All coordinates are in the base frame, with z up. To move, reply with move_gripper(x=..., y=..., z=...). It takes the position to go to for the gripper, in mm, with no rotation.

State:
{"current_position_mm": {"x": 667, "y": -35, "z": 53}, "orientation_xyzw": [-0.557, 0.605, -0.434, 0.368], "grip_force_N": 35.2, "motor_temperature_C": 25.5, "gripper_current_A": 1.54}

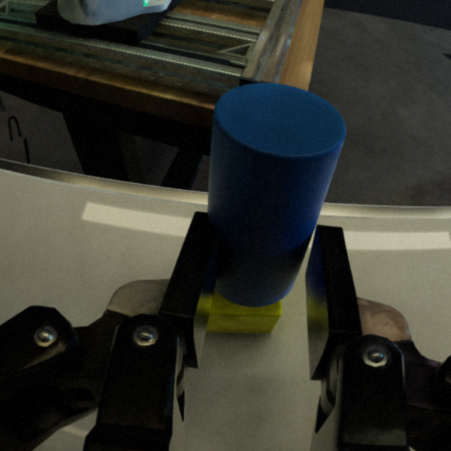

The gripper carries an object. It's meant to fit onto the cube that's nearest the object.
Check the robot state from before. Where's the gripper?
{"x": 667, "y": -35, "z": 53}
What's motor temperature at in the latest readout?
25.5 C
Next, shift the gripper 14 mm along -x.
move_gripper(x=653, y=-35, z=53)
